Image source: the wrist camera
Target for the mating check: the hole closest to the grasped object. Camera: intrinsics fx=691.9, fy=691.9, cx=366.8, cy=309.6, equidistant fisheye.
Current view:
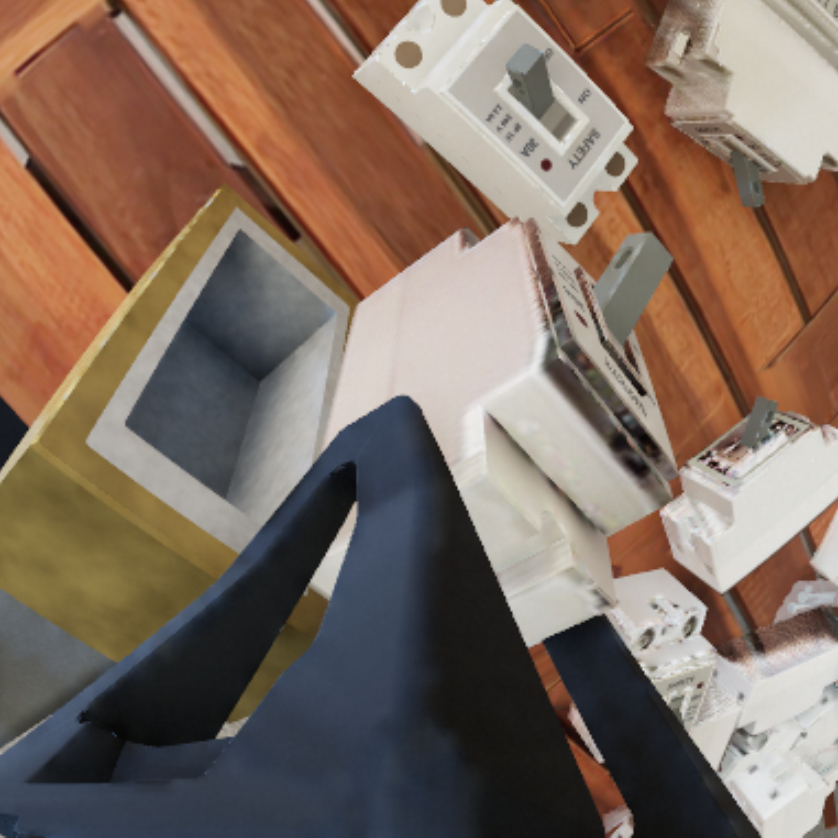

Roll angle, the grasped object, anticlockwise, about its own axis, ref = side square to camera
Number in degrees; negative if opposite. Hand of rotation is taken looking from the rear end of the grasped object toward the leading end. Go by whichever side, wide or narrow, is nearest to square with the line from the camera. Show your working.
Across its leading end, its midline runs from [329, 409] to [451, 516]
Square to the camera, that would run from [346, 388] to [442, 544]
So it's rolled about 33° anticlockwise
Final answer: 33
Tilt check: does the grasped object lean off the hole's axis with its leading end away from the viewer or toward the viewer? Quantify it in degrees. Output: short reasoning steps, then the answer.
If it were straight, the grasped object would be seen about 60° from end-on
It's seen about 61° from end-on
Its rear end leans 61 - 60 = 1° away from the viewer, so its leading end points toward the viewer
Final answer: 1 deg toward
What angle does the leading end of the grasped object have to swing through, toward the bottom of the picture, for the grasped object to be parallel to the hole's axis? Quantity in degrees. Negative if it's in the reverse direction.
3
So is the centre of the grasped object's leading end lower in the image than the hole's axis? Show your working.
Leading end at [394, 466], hole at [261, 359]
Gap along the axis ≈ 11.8 mm
Pushed straight in, it lands at [352, 495]
Its miss has a component of 164.0 px toward the bottom of the picture
Scale that way ≈ 4.86 px/mm
Offset = 164.0 / 4.86 = 33.7 mm
Final answer: yes
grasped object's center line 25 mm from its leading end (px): [497, 402]
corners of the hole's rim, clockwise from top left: [239, 228], [344, 319], [295, 549], [123, 424]
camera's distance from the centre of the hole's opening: 14.6 cm
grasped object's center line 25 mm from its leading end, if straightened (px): [493, 396]
